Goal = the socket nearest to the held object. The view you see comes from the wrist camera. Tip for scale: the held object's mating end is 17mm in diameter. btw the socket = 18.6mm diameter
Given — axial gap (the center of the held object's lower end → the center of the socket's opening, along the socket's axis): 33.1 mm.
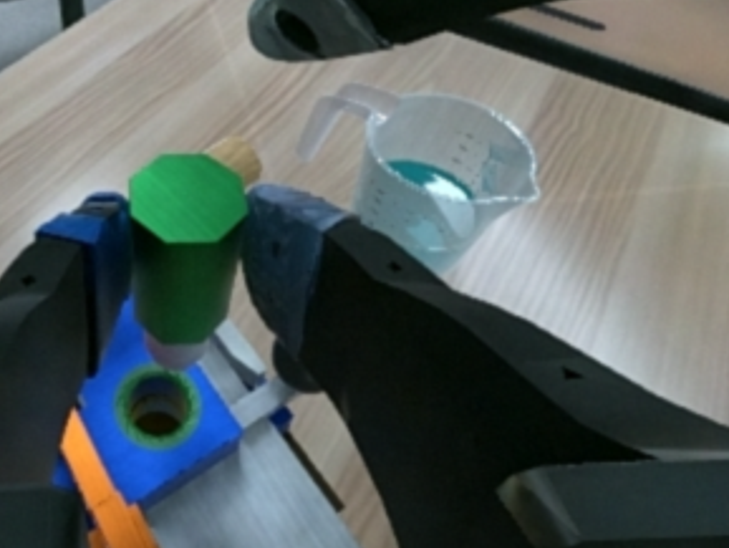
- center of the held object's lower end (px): [175, 346]
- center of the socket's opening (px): [157, 403]
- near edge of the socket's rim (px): [156, 437]
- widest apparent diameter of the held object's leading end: 56 px
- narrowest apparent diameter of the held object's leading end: 52 px
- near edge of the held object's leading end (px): [175, 373]
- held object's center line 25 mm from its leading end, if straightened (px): [177, 296]

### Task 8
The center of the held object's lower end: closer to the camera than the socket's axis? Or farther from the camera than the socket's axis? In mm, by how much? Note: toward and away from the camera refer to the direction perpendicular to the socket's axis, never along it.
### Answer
2.6 mm farther

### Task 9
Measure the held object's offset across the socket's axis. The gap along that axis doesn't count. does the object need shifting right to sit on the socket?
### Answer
no

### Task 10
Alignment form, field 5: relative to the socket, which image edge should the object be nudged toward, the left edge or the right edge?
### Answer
Left edge
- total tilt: 1°
